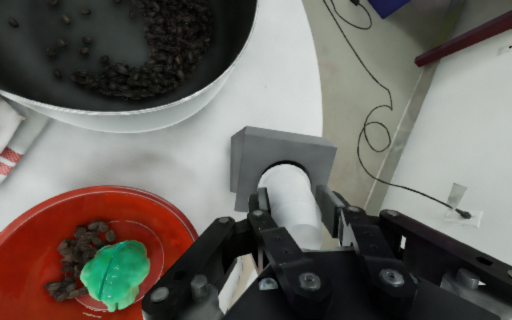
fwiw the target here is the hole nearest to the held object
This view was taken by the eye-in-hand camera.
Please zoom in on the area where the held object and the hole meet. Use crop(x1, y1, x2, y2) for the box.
crop(190, 130, 350, 290)
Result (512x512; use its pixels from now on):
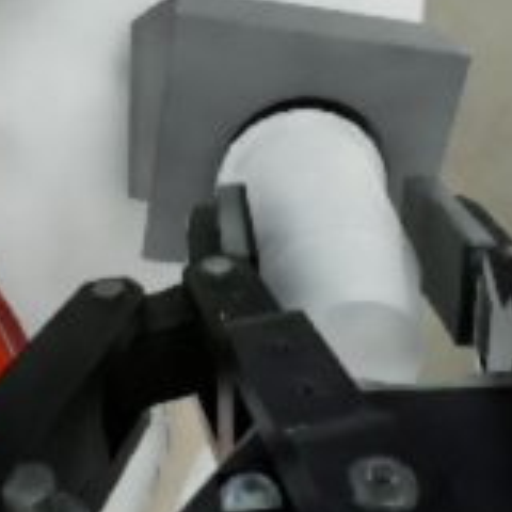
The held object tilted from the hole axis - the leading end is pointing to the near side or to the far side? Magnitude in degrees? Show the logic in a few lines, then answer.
If it were straight, the held object would be seen about 27° from end-on
It's seen about 29° from end-on
Its tail end leans 29 - 27 = 2° to the far side, so its leading end points to the near side
Final answer: 2° to the near side
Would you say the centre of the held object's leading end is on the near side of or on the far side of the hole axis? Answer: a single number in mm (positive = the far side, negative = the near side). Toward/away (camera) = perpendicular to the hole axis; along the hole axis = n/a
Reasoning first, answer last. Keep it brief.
Leading end at (300, 186), hole at (304, 177)
Gap along the axis ≈ 2.6 mm
Pushed straight in, it lands at (299, 182)
Its miss has a component of 3.9 px to the far side
Scale that way ≈ 3.19 px/mm
Offset = 3.9 / 3.19 = 1.2 mm
Final answer: 1.2
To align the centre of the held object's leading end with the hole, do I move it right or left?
Right
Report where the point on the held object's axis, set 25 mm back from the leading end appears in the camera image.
(315, 234)
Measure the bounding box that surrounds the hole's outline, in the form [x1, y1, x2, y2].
[220, 97, 389, 251]
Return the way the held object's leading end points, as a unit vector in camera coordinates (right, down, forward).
[-0.04, -0.36, 0.93]
